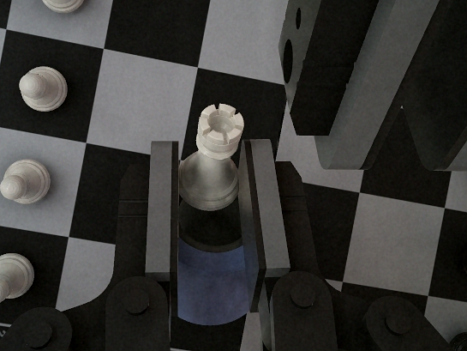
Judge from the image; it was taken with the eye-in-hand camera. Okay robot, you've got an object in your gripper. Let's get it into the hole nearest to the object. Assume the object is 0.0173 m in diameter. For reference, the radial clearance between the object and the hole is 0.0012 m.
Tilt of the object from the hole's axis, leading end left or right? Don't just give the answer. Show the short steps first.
Leading end at [207, 183]
20 mm back along its center line: [217, 142]
If it were straight, that would be at [211, 134]
The difference has a component of 6.1 px right
At about 4.09 px/mm, that's 6.1 / 4.09 = 1.5 mm
Its rear end leans asin(1.5 / 20) = 4° that way, so its leading end points left
Answer: left
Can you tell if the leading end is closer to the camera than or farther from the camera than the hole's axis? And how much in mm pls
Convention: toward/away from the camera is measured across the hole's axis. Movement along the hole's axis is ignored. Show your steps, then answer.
Leading end at [207, 183], hole at [214, 213]
Gap along the axis ≈ 4.4 mm
Pushed straight in, it lands at [207, 192]
Its miss has a component of 20.3 px farther from the camera
Scale that way ≈ 3.04 px/mm
Offset = 20.3 / 3.04 = 6.7 mm
Answer: farther, 6.7 mm
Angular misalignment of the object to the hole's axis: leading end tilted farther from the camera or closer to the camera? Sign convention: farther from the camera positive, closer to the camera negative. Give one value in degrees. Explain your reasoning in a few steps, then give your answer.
If it were straight, the object would be seen about 37° from end-on
It's seen about 31° from end-on
Its rear end leans 37 - 31 = 6° closer to the camera, so its leading end points farther from the camera
Answer: 6
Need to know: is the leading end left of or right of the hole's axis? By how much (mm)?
left, 2.7 mm
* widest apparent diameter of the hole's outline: 73 px
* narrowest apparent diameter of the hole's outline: 61 px
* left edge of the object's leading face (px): [175, 179]
